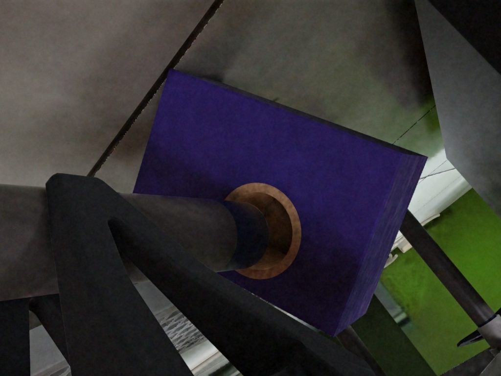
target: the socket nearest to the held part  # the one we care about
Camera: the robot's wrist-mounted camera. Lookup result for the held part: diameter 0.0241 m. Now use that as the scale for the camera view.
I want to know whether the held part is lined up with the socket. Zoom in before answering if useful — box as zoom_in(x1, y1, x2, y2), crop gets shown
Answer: zoom_in(150, 140, 330, 320)
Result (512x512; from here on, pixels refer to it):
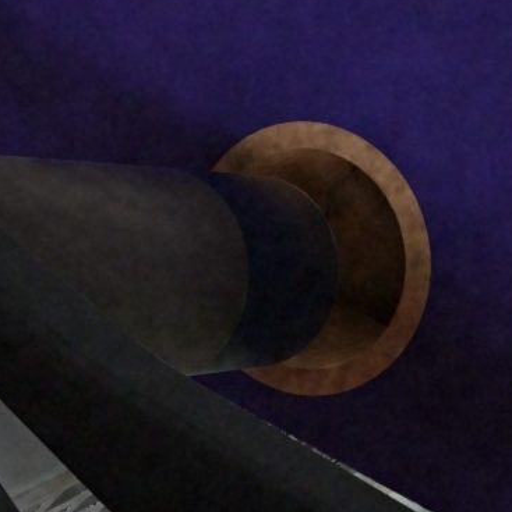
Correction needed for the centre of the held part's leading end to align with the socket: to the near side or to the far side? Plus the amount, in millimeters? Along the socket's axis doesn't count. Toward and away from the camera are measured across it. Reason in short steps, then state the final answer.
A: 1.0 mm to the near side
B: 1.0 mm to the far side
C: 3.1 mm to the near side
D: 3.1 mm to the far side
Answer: Leading end at [256, 270], socket at [303, 258]
Gap along the axis ≈ 7.1 mm
Pushed straight in, it lands at [283, 264]
Its miss has a component of 21.1 px to the far side
Scale that way ≈ 6.8 px/mm
Offset = 21.1 / 6.8 = 3.1 mm
Final answer: C
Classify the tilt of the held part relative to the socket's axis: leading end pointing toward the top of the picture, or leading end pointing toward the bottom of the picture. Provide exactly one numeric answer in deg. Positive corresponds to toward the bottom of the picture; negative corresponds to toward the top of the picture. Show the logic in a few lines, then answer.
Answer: Leading end at [256, 270]
30 mm back along its center line: [117, 274]
If it were straight, that would be at [123, 296]
The difference has a component of 23.1 px toward the top of the picture
At about 9.12 px/mm, that's 23.1 / 9.12 = 2.5 mm
Its rear end leans asin(2.5 / 30) = 5° that way, so its leading end points toward the bottom of the picture
Final answer: 5
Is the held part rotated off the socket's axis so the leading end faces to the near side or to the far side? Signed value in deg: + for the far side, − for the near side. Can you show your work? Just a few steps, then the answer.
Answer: Leading end at [256, 270]
30 mm back along its center line: [117, 274]
If it were straight, that would be at [123, 296]
The difference has a component of 1.8 px to the far side
At about 7.57 px/mm, that's 1.8 / 7.57 = 0.2 mm
Its rear end leans asin(0.2 / 30) = 0° that way
Final answer: 0
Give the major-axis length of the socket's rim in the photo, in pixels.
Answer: 223
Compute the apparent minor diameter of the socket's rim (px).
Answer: 196
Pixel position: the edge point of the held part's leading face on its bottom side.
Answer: [270, 365]
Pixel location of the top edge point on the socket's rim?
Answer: [282, 149]
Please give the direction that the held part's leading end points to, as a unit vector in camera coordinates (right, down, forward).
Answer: [0.49, 0.06, 0.87]
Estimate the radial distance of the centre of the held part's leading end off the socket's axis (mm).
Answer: 3.1
